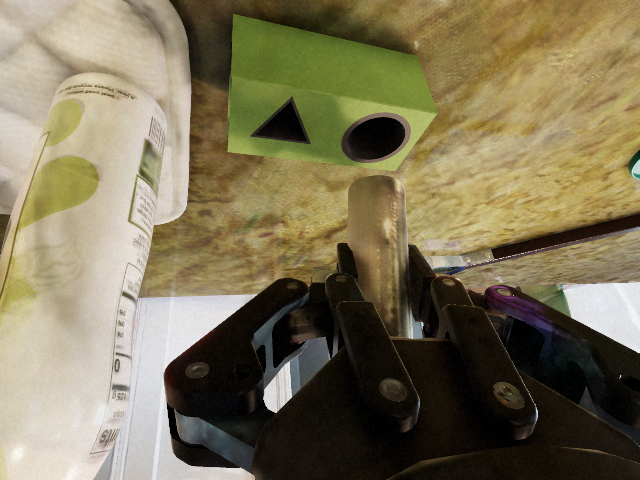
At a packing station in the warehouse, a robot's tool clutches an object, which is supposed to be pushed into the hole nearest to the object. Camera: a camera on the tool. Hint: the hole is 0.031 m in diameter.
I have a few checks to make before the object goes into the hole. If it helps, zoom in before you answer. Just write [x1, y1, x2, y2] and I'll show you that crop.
[260, 70, 590, 400]
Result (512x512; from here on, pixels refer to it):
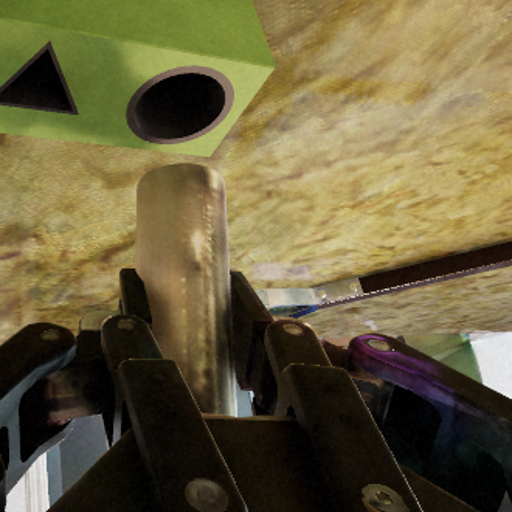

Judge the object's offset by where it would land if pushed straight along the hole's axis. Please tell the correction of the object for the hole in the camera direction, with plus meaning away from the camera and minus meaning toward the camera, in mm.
-11.6 mm

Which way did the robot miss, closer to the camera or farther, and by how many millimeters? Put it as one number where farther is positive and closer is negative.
+11.6 mm

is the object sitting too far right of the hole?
no

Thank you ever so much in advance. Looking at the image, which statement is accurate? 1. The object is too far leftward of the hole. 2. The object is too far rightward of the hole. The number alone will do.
1

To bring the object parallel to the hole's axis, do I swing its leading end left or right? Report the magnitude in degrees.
9 degrees left

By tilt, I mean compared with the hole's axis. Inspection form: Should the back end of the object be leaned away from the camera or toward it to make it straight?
The back end should be leaned 3° toward the camera.
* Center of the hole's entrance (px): [179, 108]
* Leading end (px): [180, 185]
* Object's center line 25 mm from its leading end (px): [181, 252]
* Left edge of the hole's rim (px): [135, 120]
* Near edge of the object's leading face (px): [173, 162]
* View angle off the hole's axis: 48 degrees
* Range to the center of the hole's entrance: 18.8 cm
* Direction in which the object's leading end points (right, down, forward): [0.04, -0.93, 0.37]
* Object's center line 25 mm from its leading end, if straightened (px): [193, 249]
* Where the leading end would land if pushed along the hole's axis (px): [169, 134]
